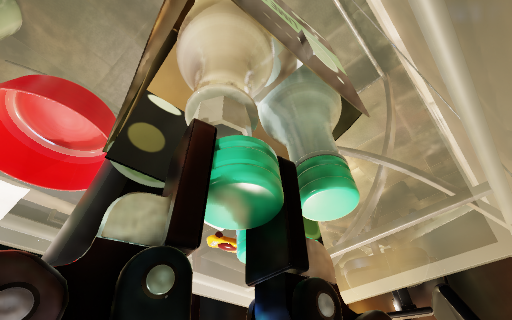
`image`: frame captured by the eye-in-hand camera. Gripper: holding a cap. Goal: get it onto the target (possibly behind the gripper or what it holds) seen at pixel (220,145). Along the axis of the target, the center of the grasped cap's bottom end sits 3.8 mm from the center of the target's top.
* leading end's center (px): [238, 165]
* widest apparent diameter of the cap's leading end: 80 px
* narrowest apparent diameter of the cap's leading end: 56 px
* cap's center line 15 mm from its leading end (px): [239, 203]
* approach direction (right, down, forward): [-0.05, -0.70, 0.71]
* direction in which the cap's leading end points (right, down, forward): [-0.06, -0.70, 0.72]
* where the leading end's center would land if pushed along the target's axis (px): [238, 157]
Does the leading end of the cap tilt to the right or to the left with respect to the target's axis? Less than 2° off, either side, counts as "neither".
neither
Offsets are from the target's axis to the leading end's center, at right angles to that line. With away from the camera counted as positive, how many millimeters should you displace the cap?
-4.7 mm
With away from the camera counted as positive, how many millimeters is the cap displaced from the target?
4.7 mm
